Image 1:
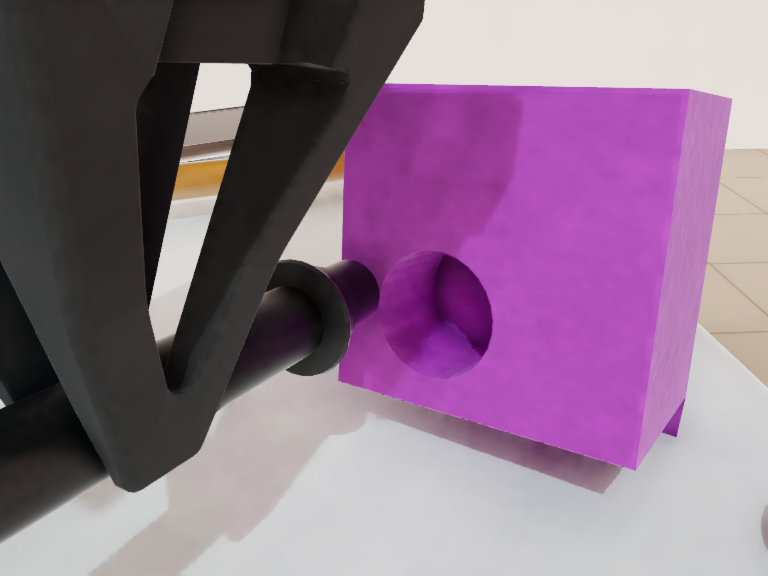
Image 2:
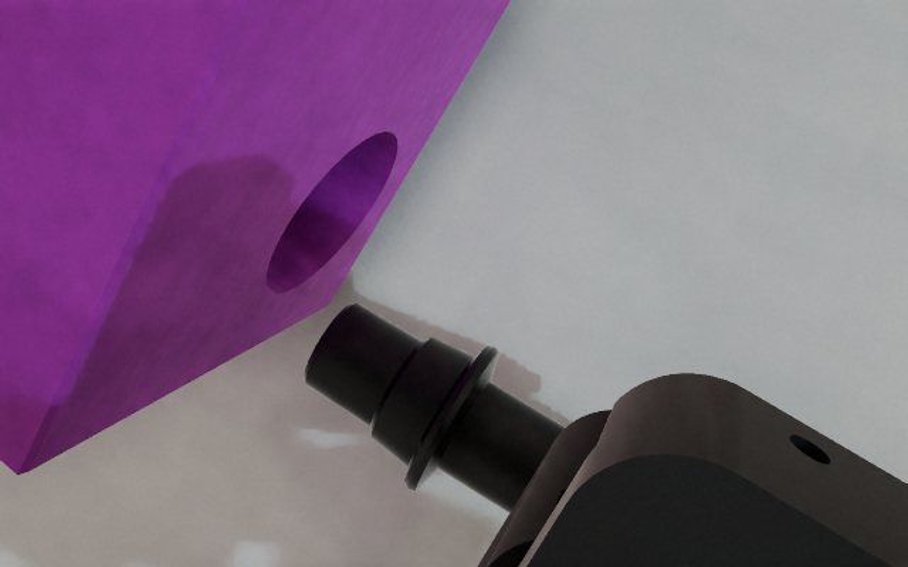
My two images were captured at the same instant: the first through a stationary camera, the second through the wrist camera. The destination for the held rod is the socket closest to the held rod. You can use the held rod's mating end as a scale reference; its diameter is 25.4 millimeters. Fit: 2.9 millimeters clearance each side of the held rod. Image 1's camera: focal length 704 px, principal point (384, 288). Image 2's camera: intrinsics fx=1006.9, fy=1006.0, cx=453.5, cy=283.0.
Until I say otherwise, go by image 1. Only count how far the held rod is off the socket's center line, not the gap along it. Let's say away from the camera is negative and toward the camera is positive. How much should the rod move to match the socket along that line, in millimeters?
+11.0 mm
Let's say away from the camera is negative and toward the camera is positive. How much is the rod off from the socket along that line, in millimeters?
-11.0 mm
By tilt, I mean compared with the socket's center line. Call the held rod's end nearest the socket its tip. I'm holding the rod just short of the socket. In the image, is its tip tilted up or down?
Up
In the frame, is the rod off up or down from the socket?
up
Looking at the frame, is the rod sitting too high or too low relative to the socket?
Too high
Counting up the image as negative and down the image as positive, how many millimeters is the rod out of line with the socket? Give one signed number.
-12.2 mm
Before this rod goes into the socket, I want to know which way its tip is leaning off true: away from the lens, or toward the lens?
Away from the lens
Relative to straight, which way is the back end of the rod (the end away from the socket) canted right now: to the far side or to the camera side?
Camera side
